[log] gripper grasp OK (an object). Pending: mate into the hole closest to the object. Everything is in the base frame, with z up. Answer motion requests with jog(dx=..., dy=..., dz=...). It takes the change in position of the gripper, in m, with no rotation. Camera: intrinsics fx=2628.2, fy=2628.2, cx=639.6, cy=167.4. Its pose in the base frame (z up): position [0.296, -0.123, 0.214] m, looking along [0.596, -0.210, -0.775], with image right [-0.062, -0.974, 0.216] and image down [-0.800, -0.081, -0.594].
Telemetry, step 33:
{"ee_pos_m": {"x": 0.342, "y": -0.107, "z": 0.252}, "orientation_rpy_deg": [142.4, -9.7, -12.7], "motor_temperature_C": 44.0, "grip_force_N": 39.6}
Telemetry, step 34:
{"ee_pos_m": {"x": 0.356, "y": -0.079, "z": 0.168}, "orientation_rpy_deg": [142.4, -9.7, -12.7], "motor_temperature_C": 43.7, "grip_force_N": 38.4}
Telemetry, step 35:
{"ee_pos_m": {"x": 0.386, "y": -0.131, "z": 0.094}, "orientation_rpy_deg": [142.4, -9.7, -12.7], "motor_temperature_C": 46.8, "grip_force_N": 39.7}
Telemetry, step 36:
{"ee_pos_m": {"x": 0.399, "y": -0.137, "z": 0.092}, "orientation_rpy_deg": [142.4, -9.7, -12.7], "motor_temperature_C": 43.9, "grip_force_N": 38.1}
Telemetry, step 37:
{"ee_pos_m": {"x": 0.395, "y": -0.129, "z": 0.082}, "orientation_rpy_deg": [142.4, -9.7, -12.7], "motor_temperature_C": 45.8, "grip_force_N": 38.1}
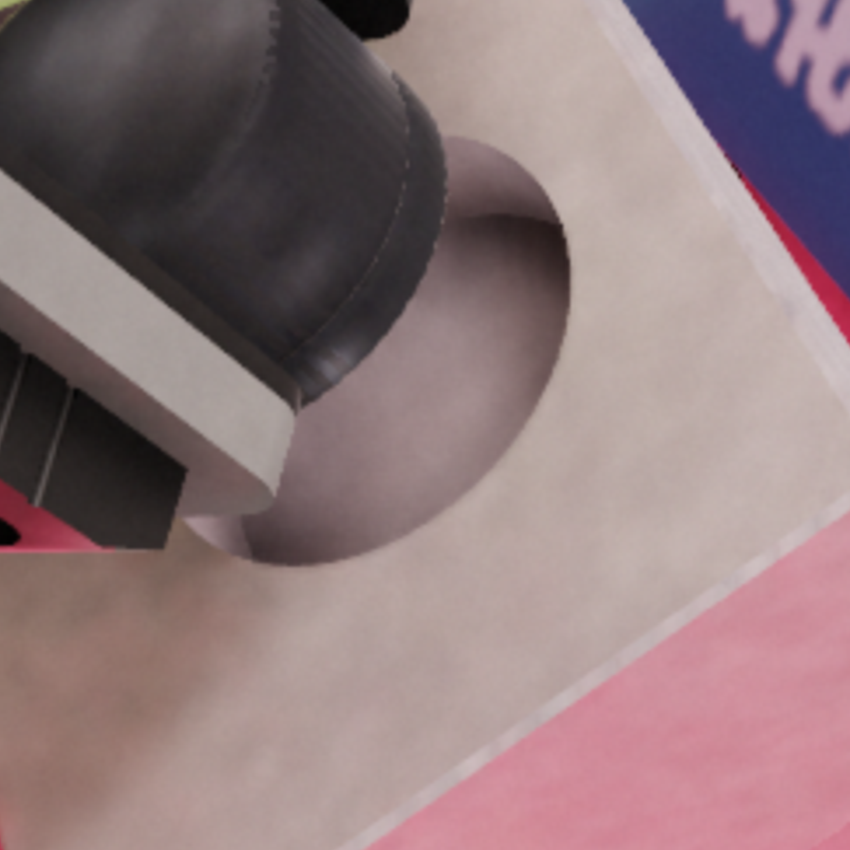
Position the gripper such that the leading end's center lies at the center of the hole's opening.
jog(dx=-0.003, dy=-0.006, dz=-0.005)
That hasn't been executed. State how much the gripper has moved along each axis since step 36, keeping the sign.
{"x": -0.004, "y": 0.008, "z": -0.010}
